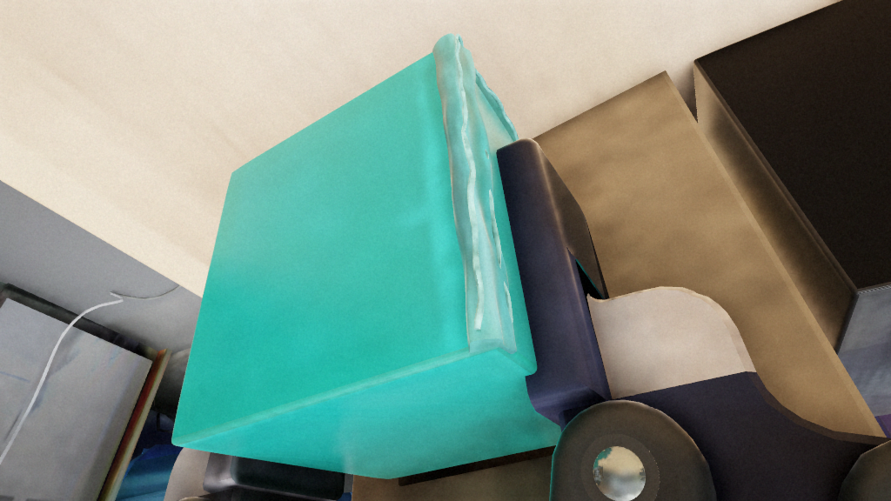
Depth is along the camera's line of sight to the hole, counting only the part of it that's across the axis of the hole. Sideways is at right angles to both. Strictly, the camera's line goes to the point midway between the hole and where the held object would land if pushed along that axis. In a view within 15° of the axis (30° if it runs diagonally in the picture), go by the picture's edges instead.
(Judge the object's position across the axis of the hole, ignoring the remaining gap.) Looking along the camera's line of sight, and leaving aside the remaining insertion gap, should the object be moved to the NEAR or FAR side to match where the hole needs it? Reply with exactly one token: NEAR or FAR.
FAR
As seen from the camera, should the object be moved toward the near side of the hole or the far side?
far
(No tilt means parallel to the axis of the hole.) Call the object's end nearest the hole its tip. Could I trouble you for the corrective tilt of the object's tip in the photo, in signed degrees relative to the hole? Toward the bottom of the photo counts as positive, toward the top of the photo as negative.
+2°
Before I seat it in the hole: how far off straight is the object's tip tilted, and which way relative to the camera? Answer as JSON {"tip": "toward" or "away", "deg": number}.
{"tip": "away", "deg": 7}
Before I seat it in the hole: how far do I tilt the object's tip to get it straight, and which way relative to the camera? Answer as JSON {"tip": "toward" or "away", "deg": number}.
{"tip": "toward", "deg": 7}
